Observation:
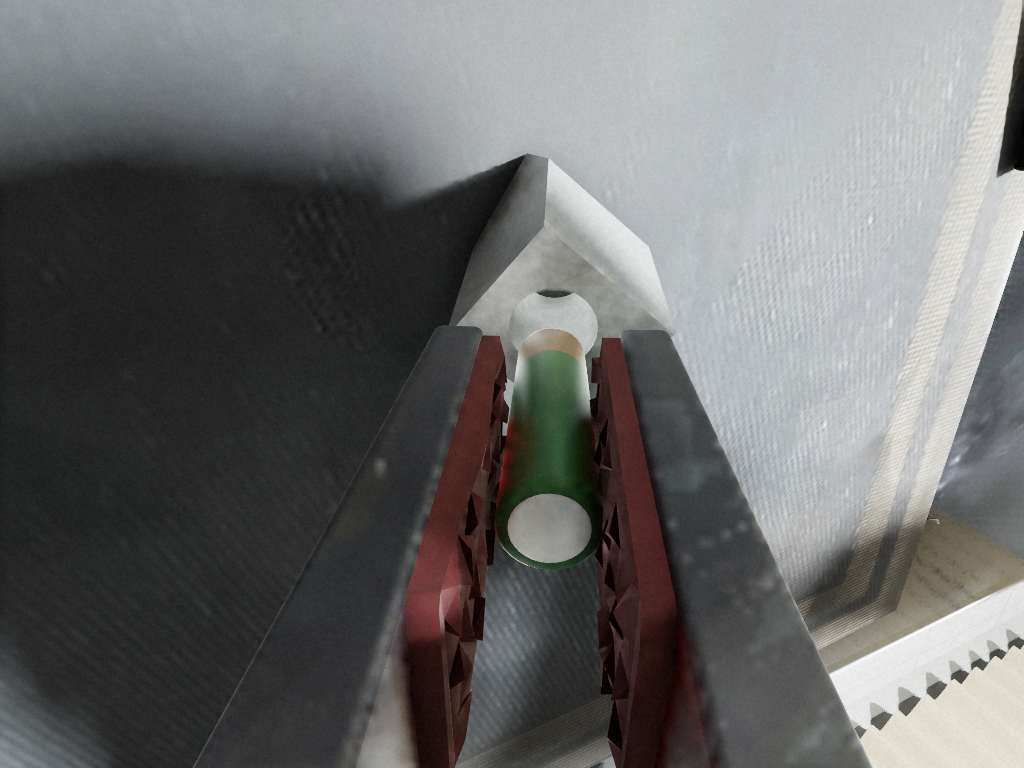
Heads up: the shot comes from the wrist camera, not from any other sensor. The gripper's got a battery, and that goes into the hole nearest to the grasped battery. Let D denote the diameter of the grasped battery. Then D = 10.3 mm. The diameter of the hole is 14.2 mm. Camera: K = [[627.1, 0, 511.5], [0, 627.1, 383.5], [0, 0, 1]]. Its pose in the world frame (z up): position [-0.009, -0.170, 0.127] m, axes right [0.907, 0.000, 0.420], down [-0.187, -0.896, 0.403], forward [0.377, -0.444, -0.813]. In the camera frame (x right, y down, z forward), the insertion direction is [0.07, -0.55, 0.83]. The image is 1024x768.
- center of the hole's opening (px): (553, 329)
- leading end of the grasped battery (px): (551, 355)
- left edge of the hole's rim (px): (508, 328)
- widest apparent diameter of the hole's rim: 89 px
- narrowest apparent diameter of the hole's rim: 78 px
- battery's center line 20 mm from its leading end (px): (550, 412)
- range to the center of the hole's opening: 10.1 cm
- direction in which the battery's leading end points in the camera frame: [0.06, -0.40, 0.91]
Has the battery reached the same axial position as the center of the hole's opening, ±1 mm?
no
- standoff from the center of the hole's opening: 5 mm
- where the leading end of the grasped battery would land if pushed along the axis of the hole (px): (551, 341)
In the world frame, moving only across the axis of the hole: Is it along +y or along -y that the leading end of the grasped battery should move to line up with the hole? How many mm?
2 mm +y
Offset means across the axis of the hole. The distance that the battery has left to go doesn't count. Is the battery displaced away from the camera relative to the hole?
Yes
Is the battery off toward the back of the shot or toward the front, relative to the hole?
Toward the back
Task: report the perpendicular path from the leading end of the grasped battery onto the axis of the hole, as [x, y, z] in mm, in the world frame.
[0.0, 2.1, 0.3]
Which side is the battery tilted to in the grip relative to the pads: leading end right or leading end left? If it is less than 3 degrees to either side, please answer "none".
none
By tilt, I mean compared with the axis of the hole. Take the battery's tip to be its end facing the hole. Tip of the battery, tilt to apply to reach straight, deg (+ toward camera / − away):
10°
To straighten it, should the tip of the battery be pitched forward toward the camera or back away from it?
The tip should be pitched forward toward the camera.
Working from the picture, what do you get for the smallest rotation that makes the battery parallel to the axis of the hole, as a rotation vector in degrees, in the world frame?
[9, 0, 5]
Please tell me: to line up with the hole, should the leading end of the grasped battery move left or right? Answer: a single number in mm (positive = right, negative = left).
0
